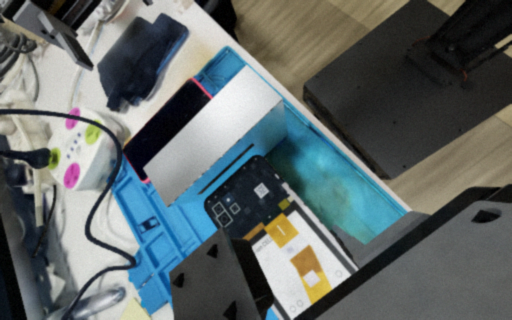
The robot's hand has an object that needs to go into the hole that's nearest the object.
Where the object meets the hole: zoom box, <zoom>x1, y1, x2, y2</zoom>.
<zoom>140, 90, 370, 320</zoom>
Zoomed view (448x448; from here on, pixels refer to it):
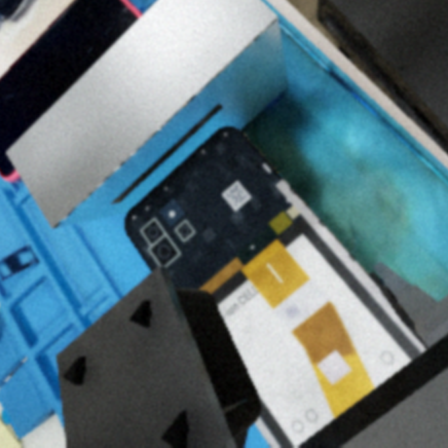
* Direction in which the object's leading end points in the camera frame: [-0.63, -0.73, 0.25]
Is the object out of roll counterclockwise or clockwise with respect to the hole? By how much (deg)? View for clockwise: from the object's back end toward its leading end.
0 deg
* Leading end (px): (174, 171)
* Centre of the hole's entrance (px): (166, 155)
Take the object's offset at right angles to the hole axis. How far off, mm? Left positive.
1.6 mm
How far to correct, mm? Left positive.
-1.6 mm
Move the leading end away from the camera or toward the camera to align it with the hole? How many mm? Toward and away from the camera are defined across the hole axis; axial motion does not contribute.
Can't tell exactly from this view: probably between 0.0 mm and 14.0 mm away. A closer look or another angle would help.
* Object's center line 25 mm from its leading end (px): (206, 212)
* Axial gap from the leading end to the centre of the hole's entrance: 10.5 mm
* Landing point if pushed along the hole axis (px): (162, 154)
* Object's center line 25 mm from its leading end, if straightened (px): (206, 212)
